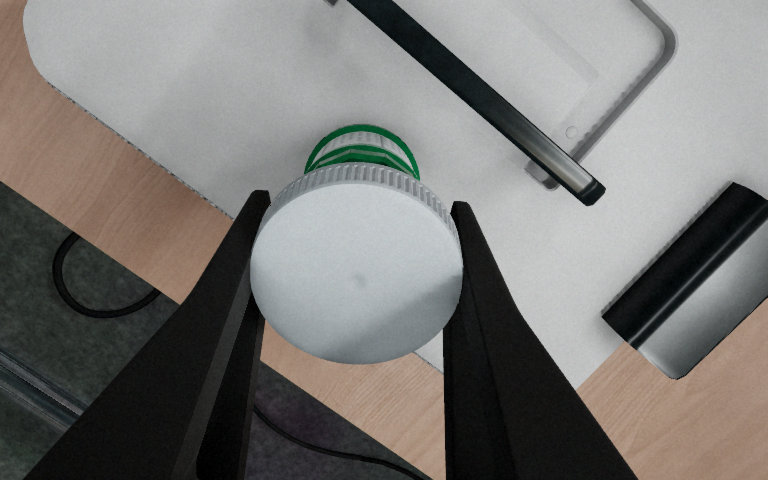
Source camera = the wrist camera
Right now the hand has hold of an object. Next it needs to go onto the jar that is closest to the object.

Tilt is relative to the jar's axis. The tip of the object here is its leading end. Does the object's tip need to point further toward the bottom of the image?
Yes

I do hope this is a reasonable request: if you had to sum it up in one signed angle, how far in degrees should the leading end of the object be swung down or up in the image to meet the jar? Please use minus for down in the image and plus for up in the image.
-12°

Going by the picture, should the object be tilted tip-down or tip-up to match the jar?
tip-down

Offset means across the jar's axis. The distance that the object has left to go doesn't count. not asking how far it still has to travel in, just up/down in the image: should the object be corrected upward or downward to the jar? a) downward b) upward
a
